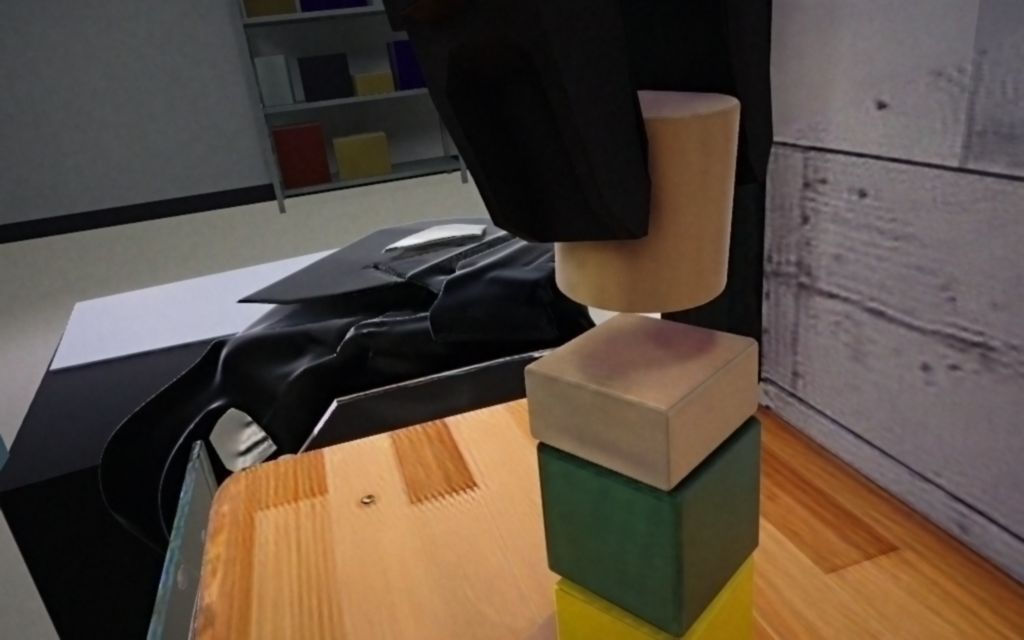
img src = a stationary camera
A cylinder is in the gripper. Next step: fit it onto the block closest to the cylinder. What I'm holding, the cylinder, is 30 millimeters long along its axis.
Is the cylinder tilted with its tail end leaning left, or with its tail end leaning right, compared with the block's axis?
right

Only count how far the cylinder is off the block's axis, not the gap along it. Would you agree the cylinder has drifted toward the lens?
No

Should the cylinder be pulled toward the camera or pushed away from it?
pulled

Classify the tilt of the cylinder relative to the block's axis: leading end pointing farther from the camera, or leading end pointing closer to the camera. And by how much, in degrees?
2 degrees farther

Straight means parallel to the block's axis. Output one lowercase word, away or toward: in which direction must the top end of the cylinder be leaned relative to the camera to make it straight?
away

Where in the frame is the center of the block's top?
(640, 351)

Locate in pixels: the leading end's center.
(639, 280)

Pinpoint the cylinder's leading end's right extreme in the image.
(725, 281)

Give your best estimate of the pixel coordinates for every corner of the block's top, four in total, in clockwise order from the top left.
(520, 365), (620, 308), (761, 337), (668, 410)

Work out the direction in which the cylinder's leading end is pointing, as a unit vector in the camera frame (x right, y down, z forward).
[0.05, 0.91, 0.42]

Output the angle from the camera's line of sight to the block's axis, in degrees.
65

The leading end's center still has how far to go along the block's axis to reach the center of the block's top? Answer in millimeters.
11.1 mm

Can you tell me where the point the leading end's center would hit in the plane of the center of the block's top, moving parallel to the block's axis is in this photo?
(641, 338)

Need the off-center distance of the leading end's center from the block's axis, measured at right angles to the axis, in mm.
5.4
